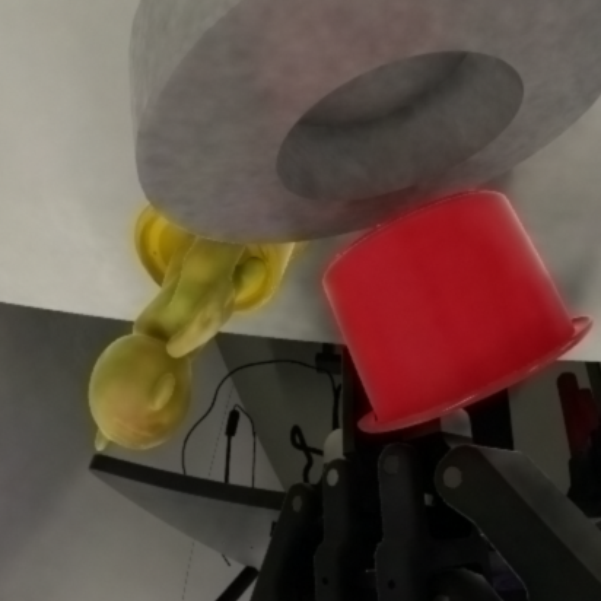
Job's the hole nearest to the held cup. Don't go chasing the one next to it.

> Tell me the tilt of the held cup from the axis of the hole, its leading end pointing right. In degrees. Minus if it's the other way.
-4
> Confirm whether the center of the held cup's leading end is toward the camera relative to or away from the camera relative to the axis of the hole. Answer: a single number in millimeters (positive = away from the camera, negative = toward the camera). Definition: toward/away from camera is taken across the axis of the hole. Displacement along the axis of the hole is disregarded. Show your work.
Leading end at x=412, y=236, hole at x=404, y=139
Gap along the axis ≈ 15.5 mm
Pushed straight in, it lands at x=394, y=188
Its miss has a component of 41.3 px away from the camera
Scale that way ≈ 1.52 px/mm
Offset = 41.3 / 1.52 = 27.2 mm
Answer: 27.2
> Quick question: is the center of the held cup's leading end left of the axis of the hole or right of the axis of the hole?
Left
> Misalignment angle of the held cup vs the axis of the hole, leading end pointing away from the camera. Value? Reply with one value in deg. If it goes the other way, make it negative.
-1
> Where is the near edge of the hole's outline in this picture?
x=380, y=66
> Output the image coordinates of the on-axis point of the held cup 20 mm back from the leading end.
x=442, y=300
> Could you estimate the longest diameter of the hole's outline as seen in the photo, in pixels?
261
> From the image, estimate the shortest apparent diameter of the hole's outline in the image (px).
122
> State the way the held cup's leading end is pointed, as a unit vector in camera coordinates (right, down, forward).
[-0.41, -0.90, 0.11]
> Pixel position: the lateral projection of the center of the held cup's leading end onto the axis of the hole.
x=429, y=197
